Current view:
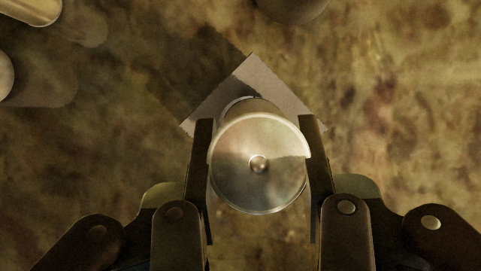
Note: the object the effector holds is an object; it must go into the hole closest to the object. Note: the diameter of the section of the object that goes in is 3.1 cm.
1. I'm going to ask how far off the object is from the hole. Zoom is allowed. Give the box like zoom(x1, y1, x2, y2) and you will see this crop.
zoom(190, 60, 330, 200)
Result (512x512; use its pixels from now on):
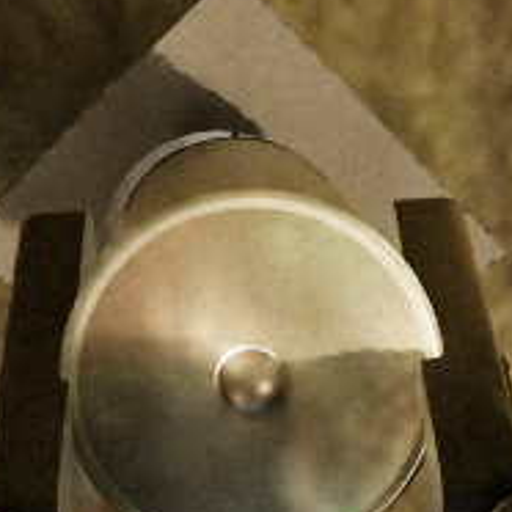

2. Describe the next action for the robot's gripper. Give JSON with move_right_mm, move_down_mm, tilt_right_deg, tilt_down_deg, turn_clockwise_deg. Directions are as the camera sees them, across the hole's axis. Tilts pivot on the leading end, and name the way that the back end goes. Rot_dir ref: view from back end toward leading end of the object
{"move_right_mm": -2.1, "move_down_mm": -0.2, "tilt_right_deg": 0, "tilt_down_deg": -5, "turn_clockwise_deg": 0}

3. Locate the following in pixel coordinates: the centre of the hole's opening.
(218, 250)

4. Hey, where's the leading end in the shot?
(234, 254)

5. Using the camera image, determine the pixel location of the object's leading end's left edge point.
(116, 254)

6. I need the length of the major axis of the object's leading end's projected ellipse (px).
237 px

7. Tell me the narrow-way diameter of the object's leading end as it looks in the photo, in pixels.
234 px

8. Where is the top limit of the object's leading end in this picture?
(235, 135)

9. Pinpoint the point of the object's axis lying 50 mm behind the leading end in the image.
(241, 317)

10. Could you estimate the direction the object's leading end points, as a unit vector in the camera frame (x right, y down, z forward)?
[0.02, -0.14, 0.99]

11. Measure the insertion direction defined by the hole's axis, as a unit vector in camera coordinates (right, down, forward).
[0.02, -0.06, 1.00]

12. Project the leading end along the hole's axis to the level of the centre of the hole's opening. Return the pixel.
(233, 251)
